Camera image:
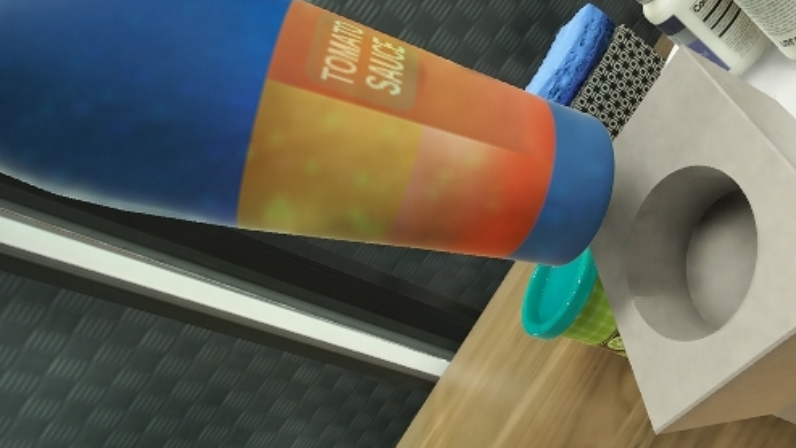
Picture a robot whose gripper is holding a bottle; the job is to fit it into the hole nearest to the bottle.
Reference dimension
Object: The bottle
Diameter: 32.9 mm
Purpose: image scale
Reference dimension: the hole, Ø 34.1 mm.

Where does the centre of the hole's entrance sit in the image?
(681, 250)
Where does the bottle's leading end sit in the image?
(571, 190)
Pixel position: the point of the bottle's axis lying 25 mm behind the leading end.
(453, 161)
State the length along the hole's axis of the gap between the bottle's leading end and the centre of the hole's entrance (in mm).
14.8
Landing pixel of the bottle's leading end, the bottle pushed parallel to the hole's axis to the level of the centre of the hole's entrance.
(624, 204)
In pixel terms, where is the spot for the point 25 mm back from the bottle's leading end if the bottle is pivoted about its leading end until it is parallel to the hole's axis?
(453, 161)
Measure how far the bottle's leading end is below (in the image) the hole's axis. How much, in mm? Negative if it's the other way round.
-7.0
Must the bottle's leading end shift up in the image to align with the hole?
No
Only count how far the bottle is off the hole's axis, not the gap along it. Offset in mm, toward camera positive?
-21.2 mm
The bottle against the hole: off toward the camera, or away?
away
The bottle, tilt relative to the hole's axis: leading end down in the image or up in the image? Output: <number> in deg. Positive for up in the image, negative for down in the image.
0
